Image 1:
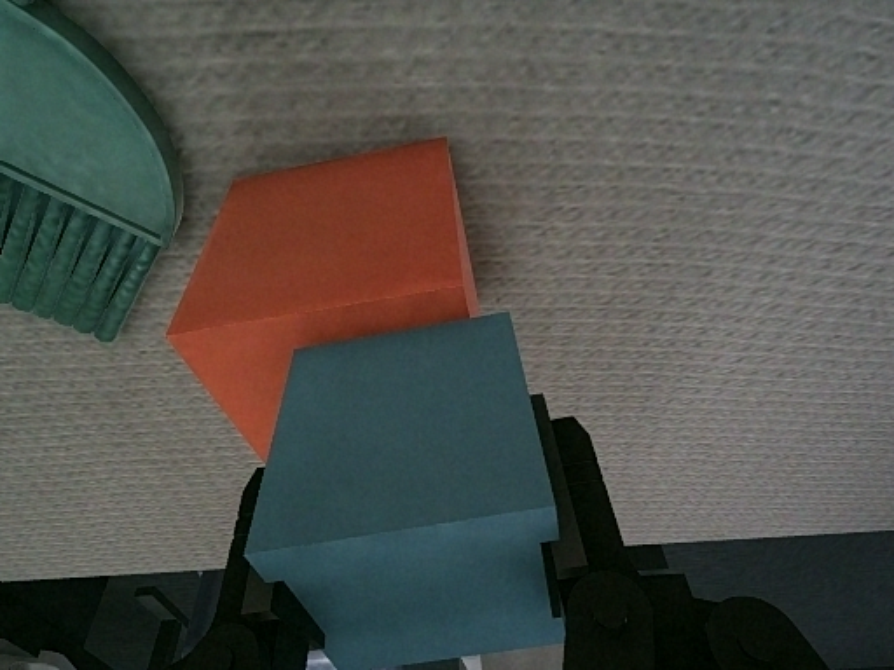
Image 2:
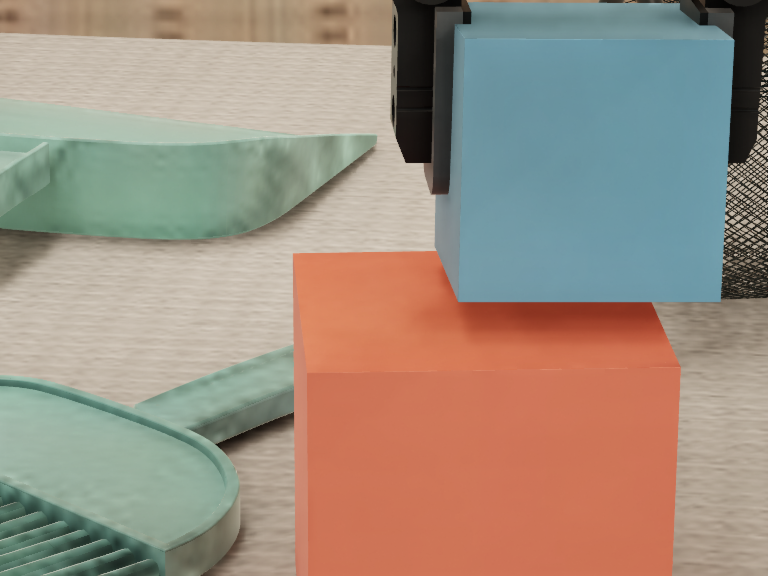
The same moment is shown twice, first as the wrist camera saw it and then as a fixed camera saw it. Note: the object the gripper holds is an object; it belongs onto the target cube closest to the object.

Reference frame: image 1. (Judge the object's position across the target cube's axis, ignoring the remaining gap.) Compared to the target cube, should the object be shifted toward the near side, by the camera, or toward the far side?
Toward the far side, 7.0 mm.
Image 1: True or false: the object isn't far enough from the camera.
True
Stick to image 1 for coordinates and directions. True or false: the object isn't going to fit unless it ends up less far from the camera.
False
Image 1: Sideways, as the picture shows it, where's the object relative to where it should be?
Too far right
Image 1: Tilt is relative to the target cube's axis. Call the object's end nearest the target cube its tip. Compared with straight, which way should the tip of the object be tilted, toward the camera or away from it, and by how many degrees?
Toward the camera, 6°
